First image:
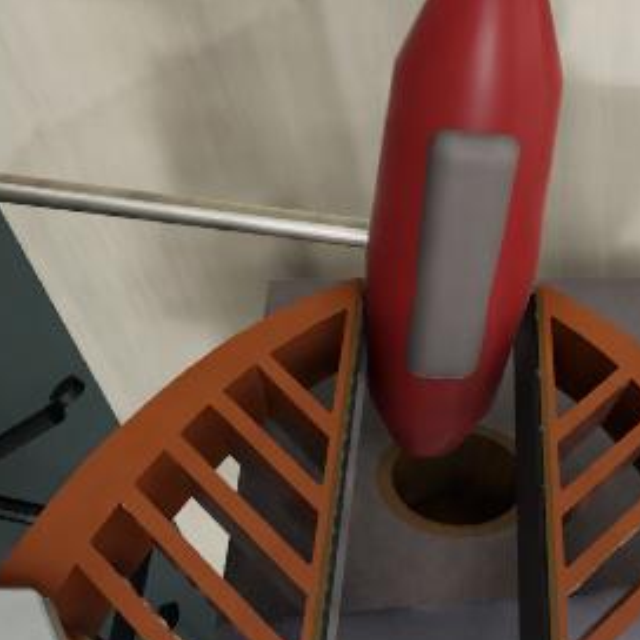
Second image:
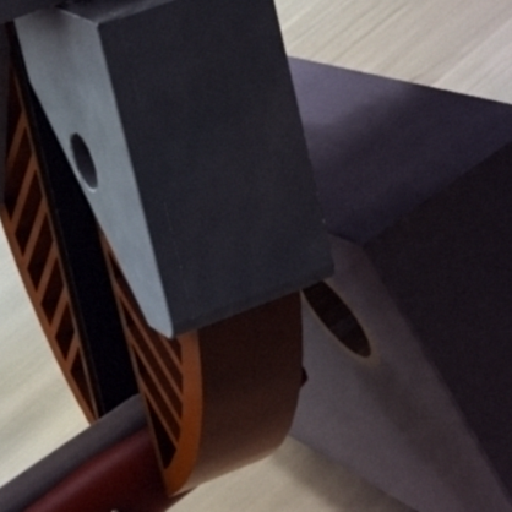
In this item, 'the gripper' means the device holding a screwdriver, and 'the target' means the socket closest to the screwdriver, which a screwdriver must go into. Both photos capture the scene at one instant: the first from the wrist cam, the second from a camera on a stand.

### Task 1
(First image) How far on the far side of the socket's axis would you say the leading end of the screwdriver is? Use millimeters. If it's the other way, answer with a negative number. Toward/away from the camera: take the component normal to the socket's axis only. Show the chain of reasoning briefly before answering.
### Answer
The first image: leading end at (425,437), socket at (458,475)
The second image: leading end at (295,355), socket at (333,312)
Let g be the gap along the axis, d the offset away from the first image's camera, and s the offset to the right in the first image
s ≈ -6.9 mm
In the first image it looks 5.0 mm out along the axis: 0.56 g + 0.83 d + 0.03 s = 5.0
In the second image it looks 10.0 mm out along the axis: 0.97 g + 0.13 d + 0.2 s = 10.0
Solving: g = 12.0 mm, d = -1.8 mm
So: -1.8

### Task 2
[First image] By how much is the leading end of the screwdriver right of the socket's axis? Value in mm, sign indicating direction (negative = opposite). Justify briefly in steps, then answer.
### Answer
Leading end at (425,437), socket at (458,475)
Gap along the axis ≈ 11.9 mm
Pushed straight in, it lands at (420,479)
Its miss has a component of 37.5 px left
Scale that way ≈ 5.47 px/mm
Offset = 37.5 / 5.47 = 6.9 mm
So: -6.9

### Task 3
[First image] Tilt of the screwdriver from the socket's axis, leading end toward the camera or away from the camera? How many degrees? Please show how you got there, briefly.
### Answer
If it were straight, the screwdriver would be seen about 36° from end-on
It's seen about 36° from end-on
Its tail end leans 36 - 36 = 0°
So: 0°

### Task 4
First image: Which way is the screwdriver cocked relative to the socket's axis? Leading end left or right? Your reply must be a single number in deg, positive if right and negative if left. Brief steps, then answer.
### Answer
Leading end at (425,437)
50 mm back along its center line: (459,211)
If it were straight, that would be at (452,209)
The difference has a component of 7.1 px right
At about 7.26 px/mm, that's 7.1 / 7.26 = 1.0 mm
Its tail end leans asin(1.0 / 50) = 1° that way, so its leading end points left
So: -1
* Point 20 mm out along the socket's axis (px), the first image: (470,404)
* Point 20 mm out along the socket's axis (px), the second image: (245,374)
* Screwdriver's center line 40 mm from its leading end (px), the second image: (111,481)
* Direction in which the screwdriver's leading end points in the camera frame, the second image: [0.82, -0.55, 0.14]
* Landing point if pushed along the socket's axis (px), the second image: (348,318)

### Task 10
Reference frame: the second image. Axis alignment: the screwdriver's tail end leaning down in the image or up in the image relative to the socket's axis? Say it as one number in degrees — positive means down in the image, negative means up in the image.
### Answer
-1

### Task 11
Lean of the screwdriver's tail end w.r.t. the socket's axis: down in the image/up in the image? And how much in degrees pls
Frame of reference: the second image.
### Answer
Up, 1°
